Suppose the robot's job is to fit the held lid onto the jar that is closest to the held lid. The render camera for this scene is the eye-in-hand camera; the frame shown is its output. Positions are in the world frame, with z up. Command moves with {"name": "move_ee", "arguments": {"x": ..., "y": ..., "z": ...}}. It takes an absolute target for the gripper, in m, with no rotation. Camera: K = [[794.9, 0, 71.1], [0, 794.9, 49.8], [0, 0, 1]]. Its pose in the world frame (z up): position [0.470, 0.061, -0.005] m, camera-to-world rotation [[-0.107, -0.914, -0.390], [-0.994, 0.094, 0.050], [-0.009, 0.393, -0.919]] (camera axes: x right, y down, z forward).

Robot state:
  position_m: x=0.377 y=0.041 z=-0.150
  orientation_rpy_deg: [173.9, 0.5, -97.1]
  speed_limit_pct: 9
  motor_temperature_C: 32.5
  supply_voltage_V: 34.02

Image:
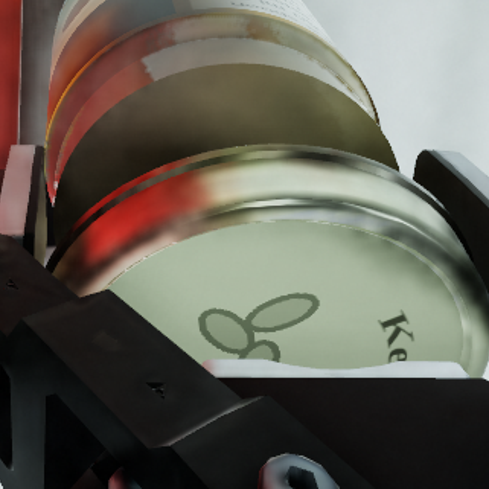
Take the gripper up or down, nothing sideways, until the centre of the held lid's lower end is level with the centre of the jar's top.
{"name": "move_ee", "arguments": {"x": 0.377, "y": 0.041, "z": -0.169}}

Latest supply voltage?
34.02 V
